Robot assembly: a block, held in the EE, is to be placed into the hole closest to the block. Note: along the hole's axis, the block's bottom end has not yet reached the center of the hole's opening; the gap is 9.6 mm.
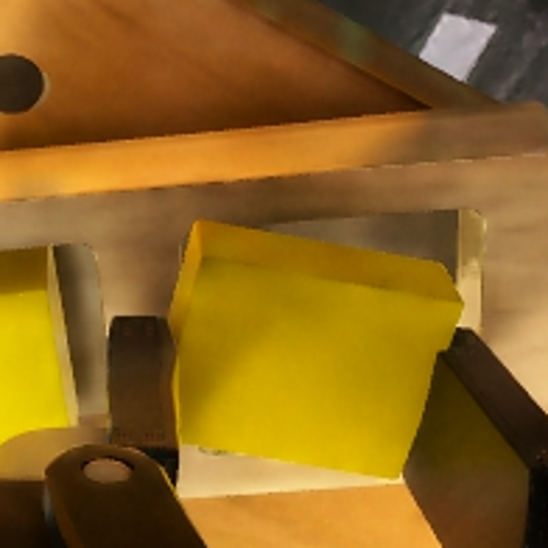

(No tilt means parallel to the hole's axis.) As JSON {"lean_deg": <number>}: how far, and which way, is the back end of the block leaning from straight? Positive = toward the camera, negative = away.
{"lean_deg": 5}
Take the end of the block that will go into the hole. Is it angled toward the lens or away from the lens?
Away from the lens
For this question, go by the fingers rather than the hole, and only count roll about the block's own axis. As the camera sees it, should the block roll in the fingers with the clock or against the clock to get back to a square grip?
against the clock
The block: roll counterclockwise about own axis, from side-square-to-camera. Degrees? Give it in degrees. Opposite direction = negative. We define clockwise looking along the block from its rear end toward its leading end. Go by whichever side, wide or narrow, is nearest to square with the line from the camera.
-29
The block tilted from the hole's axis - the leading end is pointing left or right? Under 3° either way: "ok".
ok
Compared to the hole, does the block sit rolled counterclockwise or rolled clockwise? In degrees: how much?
Clockwise, 17°
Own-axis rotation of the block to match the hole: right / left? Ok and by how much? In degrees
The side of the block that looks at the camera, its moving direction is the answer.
Left, 17°
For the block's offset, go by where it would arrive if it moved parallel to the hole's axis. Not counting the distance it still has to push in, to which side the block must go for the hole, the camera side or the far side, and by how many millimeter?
To the far side, 10.1 mm.
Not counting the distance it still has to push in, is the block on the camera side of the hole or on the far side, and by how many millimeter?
On the camera side, 10.1 mm.
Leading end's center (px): (290, 328)
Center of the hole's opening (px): (332, 338)
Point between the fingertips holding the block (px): (283, 380)
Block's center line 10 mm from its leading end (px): (303, 371)
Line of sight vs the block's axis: 31°
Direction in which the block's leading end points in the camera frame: [0.03, -0.36, 0.93]
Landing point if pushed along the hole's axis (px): (280, 287)
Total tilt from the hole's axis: 5°
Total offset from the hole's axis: 11.3 mm
